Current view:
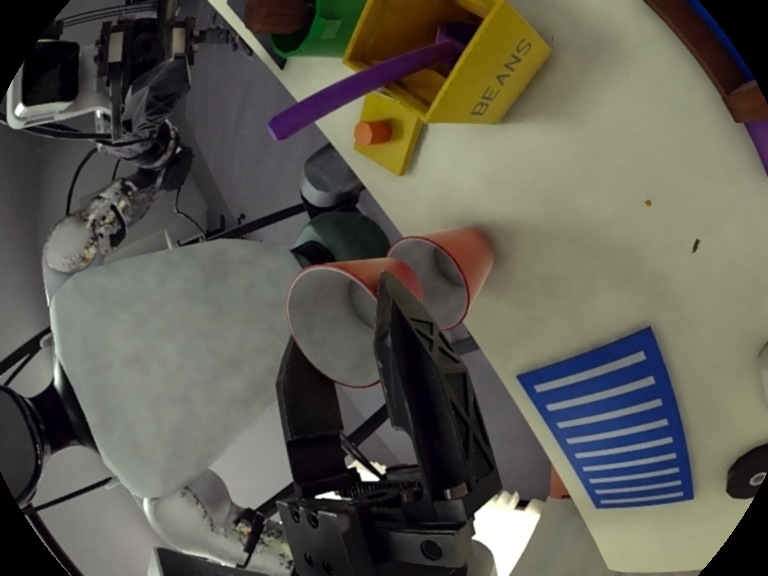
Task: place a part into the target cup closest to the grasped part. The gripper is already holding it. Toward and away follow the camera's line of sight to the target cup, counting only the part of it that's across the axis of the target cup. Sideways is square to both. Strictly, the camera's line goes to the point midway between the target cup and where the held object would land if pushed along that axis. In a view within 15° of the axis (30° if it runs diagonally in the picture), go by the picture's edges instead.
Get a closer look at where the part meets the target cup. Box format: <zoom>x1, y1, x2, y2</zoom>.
<zoom>270, 160, 500, 390</zoom>
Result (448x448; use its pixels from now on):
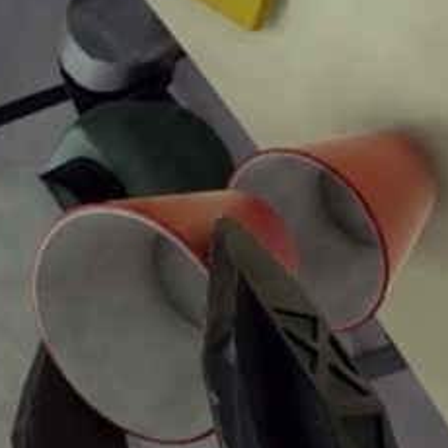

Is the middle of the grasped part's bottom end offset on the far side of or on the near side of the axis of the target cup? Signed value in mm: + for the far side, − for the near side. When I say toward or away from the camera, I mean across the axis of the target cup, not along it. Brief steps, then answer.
Leading end at (236, 253), target cup at (298, 245)
Gap along the axis ≈ 9.6 mm
Pushed straight in, it lands at (259, 238)
Its miss has a component of 28.3 px to the far side
Scale that way ≈ 2.47 px/mm
Offset = 28.3 / 2.47 = 11.5 mm
Final answer: 11.5

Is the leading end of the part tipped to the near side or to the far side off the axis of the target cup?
far side

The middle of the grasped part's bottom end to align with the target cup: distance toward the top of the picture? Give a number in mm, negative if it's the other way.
-7.7

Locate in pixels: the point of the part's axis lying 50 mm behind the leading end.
(124, 333)

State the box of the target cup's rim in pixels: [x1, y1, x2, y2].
[227, 156, 382, 327]

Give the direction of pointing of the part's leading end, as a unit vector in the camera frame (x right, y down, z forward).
[0.47, -0.31, 0.83]

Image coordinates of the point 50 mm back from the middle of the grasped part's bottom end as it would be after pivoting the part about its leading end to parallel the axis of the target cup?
(89, 351)
